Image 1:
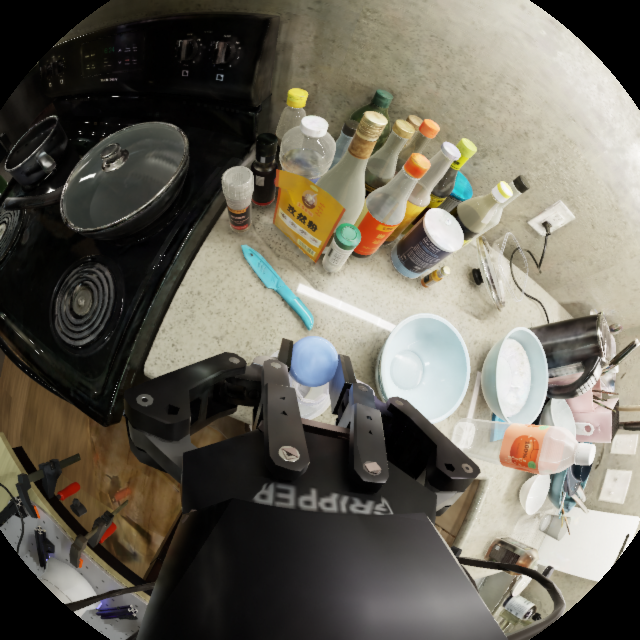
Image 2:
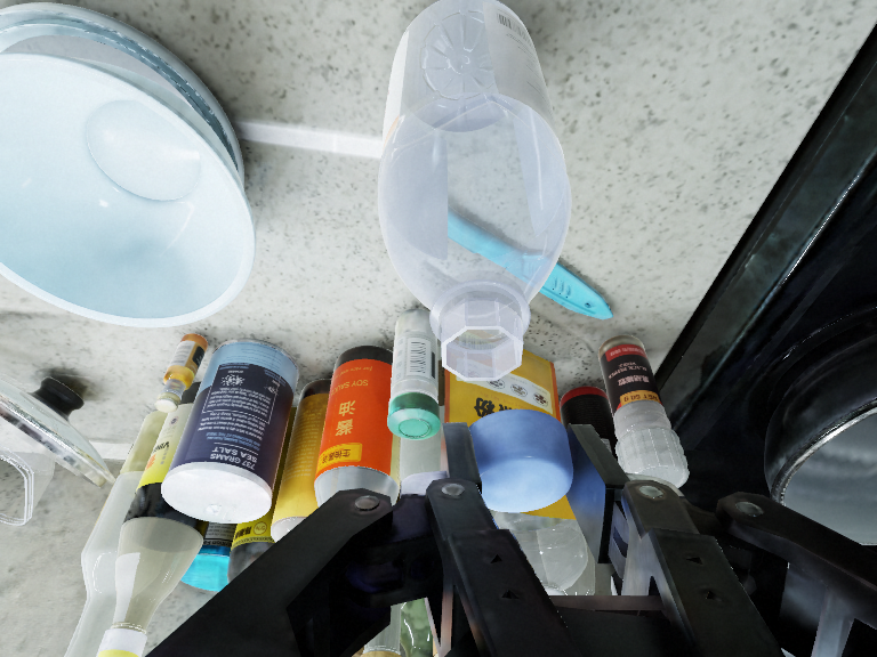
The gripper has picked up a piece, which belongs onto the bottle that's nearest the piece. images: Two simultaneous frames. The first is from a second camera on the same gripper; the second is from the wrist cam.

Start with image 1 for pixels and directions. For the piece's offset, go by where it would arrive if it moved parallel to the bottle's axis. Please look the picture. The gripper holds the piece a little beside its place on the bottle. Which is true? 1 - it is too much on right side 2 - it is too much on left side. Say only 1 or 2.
2

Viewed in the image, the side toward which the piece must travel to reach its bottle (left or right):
Right

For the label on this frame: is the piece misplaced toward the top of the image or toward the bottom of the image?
Top

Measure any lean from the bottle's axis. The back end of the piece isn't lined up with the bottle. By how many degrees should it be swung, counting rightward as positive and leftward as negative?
+2°

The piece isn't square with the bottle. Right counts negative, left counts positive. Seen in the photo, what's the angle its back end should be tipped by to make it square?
-2°
